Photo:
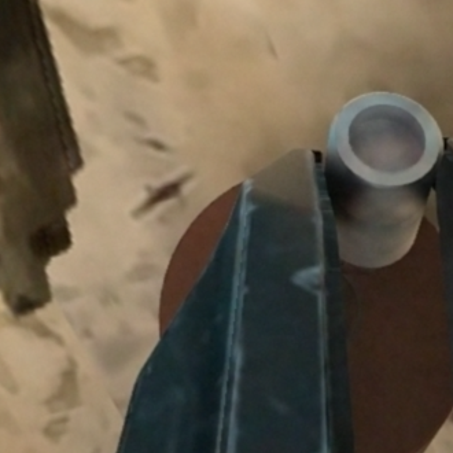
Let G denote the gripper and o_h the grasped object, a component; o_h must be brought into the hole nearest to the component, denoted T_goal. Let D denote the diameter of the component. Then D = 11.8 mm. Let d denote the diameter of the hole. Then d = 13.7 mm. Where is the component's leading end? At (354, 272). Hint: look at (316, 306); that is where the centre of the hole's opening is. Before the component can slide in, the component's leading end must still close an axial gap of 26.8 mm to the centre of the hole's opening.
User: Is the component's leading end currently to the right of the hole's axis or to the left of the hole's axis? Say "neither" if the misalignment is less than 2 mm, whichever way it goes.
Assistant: right
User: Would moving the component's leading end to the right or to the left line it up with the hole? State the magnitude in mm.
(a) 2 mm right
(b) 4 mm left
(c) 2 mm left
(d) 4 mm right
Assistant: b
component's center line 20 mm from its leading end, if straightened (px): (371, 205)
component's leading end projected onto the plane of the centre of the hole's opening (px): (337, 339)
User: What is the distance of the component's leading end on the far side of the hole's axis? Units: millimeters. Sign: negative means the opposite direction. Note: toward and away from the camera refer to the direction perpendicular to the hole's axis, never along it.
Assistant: -4
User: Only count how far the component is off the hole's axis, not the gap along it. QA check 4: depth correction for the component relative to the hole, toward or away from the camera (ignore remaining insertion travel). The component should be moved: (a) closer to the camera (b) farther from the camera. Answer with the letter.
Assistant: b
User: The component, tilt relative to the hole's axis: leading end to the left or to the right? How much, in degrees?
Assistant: right, 0.4°
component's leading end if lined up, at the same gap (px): (329, 236)
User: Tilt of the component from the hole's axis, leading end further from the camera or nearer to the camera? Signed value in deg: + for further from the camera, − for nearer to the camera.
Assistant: -0.6
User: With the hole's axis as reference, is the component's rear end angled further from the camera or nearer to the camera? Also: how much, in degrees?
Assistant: further, 0.6°
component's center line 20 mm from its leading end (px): (371, 203)
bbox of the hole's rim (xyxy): [273, 264, 358, 351]
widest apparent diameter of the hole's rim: 88 px
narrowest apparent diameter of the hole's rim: 84 px
